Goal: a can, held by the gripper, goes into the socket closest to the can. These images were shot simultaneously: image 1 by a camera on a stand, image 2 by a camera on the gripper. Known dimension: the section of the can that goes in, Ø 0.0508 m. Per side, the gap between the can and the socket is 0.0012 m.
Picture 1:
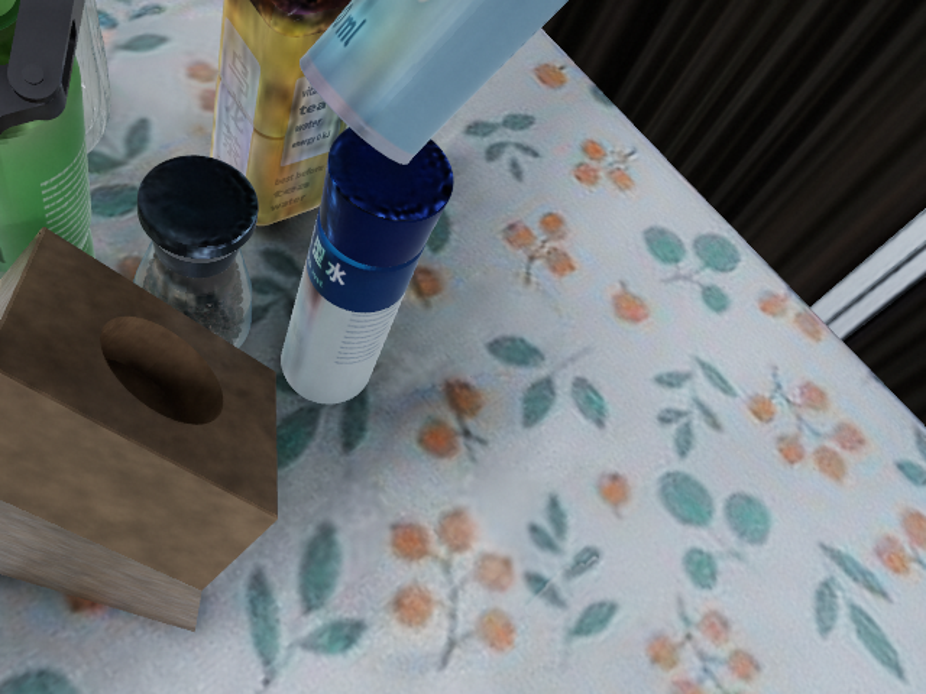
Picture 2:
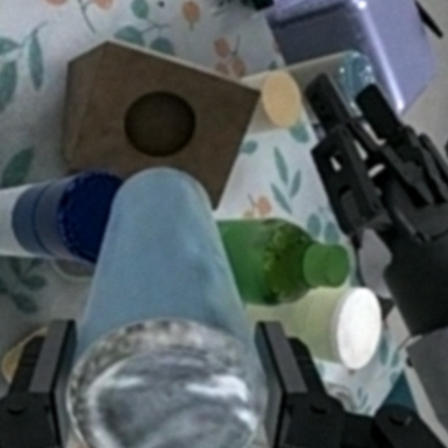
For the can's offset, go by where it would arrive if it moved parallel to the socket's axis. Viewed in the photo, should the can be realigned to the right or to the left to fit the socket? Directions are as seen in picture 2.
Right
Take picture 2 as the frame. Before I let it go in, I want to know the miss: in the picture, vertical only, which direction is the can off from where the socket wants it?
Down
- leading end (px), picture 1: [355, 112]
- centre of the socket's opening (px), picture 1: [164, 369]
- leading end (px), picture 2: [161, 216]
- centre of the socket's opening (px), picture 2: [159, 128]
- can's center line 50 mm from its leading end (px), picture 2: [162, 258]
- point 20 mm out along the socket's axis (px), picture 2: [160, 134]
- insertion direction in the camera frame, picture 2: [-0.13, -0.41, 0.90]
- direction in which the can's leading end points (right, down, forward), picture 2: [-0.12, -0.41, 0.90]
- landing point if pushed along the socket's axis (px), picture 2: [159, 157]
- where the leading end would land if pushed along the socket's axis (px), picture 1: [155, 332]
